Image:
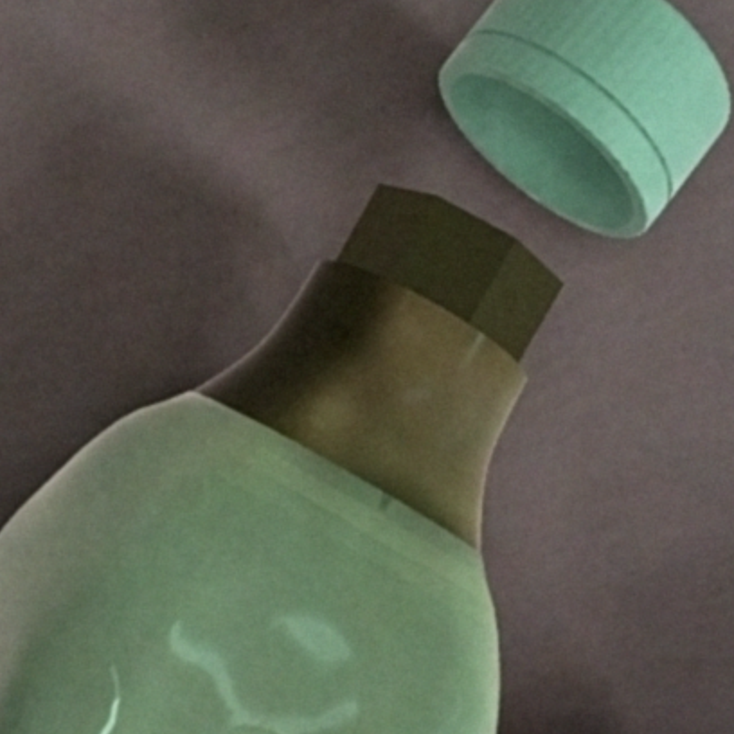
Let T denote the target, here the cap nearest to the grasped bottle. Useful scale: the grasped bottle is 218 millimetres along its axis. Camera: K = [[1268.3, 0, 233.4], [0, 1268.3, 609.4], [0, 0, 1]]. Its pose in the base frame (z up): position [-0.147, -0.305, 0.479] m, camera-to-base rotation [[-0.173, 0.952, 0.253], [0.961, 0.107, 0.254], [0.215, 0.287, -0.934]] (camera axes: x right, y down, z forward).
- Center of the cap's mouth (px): (540, 154)
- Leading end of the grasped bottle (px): (467, 243)
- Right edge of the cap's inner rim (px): (629, 225)
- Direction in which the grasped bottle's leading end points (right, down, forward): [0.49, -0.87, -0.08]
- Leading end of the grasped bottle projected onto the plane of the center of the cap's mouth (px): (547, 142)
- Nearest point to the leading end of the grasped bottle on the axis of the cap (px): (463, 252)

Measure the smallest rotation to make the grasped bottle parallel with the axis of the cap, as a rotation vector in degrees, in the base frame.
[2, 3, -8]

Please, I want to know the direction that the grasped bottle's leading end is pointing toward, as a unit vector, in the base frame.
[-0.93, 0.36, -0.07]

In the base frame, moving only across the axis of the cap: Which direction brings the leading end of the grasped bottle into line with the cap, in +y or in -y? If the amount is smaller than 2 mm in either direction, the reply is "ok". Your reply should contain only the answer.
ok

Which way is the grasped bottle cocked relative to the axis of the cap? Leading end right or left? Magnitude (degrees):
9° left

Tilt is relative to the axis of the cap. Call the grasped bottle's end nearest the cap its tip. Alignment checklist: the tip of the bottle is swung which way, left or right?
left

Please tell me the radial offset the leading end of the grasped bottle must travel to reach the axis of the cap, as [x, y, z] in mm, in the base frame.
[0.9, 1.4, -4.3]

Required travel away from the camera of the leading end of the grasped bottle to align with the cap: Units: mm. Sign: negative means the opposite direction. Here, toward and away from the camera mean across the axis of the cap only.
5
